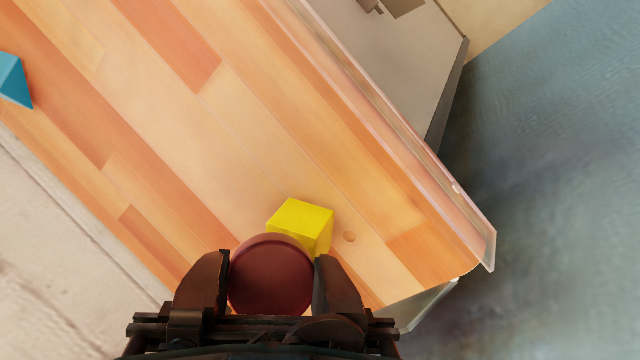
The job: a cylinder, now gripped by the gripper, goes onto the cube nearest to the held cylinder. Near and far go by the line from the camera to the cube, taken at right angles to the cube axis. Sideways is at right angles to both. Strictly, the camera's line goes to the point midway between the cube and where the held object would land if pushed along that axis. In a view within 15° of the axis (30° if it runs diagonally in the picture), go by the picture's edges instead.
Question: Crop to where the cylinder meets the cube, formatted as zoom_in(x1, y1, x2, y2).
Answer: zoom_in(180, 180, 350, 350)
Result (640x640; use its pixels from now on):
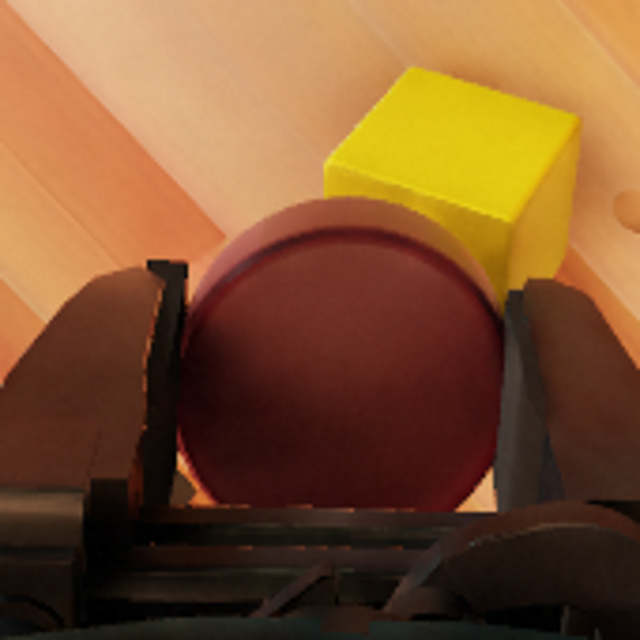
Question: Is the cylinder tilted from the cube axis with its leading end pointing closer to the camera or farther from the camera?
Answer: Farther
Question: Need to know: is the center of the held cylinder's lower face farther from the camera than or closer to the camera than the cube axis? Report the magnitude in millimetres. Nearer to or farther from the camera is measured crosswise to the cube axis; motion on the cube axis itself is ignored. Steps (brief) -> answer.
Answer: Leading end at (345, 346), cube at (410, 270)
Gap along the axis ≈ 20.0 mm
Pushed straight on, it lands at (410, 257)
Its miss has a component of 11.2 px closer to the camera
Scale that way ≈ 4.85 px/mm
Offset = 11.2 / 4.85 = 2.3 mm
Final answer: Closer, 2.3 mm
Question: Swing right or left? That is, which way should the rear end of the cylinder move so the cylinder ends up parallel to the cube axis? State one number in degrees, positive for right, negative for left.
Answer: -12
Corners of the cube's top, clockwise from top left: (322, 161), (513, 224), (496, 376), (319, 312)
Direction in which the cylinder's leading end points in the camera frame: [-0.12, -0.13, 0.98]
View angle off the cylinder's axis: 21°
